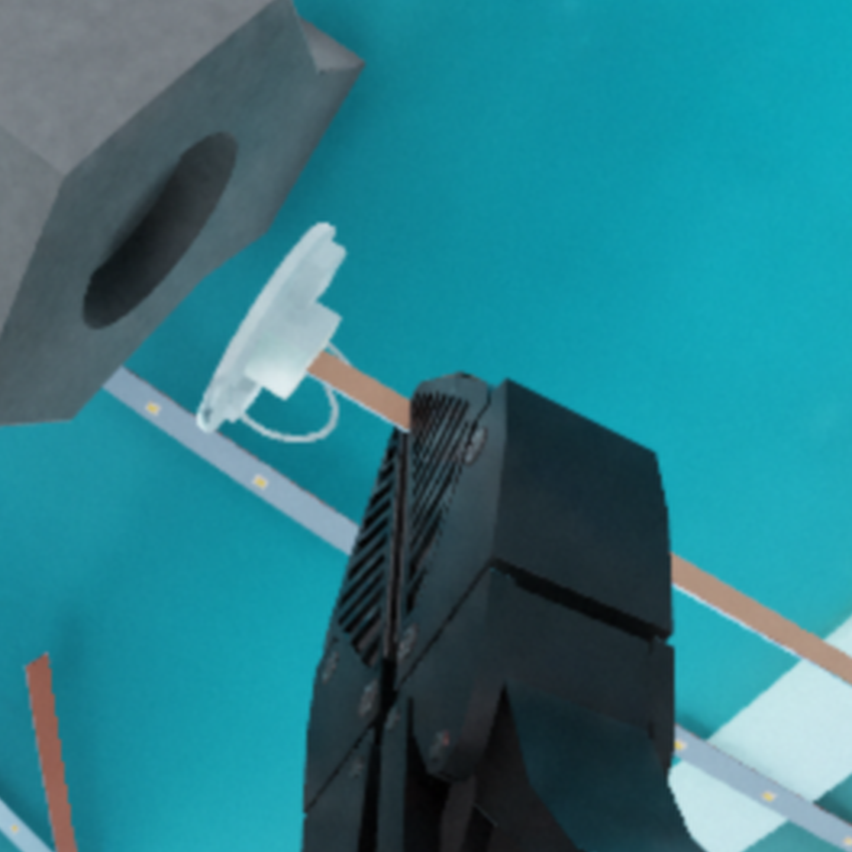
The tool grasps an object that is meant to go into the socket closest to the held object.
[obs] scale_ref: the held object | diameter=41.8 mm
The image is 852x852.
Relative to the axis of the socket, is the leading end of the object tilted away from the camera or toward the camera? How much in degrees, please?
Toward, 2°

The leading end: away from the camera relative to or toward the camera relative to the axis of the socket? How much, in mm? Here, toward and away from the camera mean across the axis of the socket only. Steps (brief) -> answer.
Leading end at (260, 324), socket at (162, 231)
Gap along the axis ≈ 25.1 mm
Pushed straight in, it lands at (151, 241)
Its miss has a component of 2.7 px toward the camera
Scale that way ≈ 1.61 px/mm
Offset = 2.7 / 1.61 = 1.7 mm
Answer: Toward, 1.7 mm

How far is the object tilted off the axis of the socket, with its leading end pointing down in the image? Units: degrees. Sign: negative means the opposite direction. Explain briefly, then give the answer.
Leading end at (260, 324)
50 mm back along its center line: (504, 472)
If it were straight, that would be at (491, 494)
The difference has a component of 25.5 px up in the image
At about 5.72 px/mm, that's 25.5 / 5.72 = 4.5 mm
Its rear end leans asin(4.5 / 50) = 5° that way, so its leading end points down in the image
Answer: 5

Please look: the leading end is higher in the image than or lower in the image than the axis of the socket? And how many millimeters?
Lower, 2.4 mm

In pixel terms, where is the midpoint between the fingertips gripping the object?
(473, 437)

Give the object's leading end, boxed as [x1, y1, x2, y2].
[195, 221, 324, 425]

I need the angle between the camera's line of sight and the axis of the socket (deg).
73°

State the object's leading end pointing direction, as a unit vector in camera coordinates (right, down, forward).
[-0.85, -0.52, -0.04]

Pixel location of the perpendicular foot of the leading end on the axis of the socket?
(270, 313)
